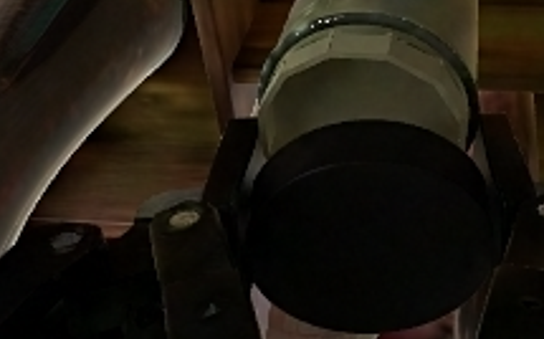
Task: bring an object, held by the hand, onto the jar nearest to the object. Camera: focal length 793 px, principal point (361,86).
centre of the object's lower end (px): (368,212)
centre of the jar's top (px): (361,139)
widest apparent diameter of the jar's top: 209 px
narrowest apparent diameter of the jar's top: 161 px
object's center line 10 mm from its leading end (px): (369,249)
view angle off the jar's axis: 39.9°
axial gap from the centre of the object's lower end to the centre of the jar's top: 7.8 mm
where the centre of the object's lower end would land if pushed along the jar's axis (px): (373,187)
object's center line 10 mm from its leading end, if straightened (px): (362,248)
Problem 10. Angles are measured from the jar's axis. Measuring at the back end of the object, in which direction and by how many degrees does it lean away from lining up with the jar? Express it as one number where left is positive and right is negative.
-7.9°
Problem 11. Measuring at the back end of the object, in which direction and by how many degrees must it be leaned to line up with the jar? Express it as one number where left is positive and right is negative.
+7.9°
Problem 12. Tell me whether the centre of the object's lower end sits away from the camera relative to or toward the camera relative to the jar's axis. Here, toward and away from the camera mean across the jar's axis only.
away
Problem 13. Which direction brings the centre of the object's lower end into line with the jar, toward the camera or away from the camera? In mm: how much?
toward, 12.5 mm
